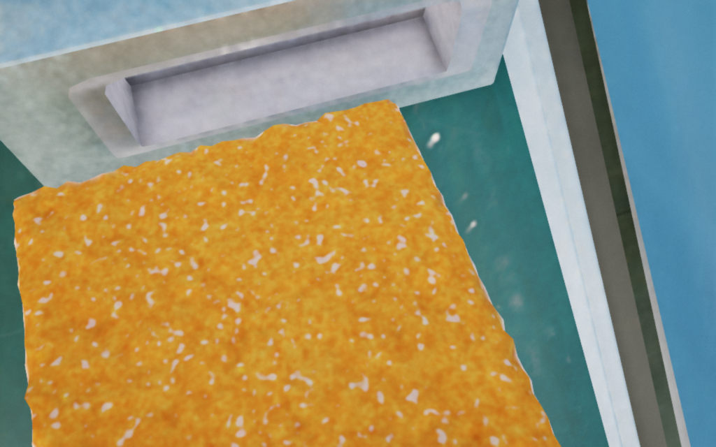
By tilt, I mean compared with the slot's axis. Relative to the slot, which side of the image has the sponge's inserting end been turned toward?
Left
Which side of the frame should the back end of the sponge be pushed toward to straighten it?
Left
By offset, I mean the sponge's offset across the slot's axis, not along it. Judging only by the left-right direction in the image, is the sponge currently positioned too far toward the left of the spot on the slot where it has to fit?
Yes
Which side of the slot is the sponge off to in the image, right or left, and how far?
Left, 19 mm
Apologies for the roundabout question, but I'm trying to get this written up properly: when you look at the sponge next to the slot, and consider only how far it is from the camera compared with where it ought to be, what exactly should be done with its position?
Move it farther from the camera
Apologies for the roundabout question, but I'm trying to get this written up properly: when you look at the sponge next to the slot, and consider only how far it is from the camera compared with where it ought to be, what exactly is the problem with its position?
It's too close to the camera
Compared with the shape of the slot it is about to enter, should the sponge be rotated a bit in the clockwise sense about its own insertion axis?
No
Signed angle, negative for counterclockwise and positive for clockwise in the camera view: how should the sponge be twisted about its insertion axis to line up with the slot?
-2°
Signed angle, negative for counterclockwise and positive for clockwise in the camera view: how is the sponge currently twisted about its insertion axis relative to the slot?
2°
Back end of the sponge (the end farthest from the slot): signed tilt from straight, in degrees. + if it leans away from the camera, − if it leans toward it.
-7°
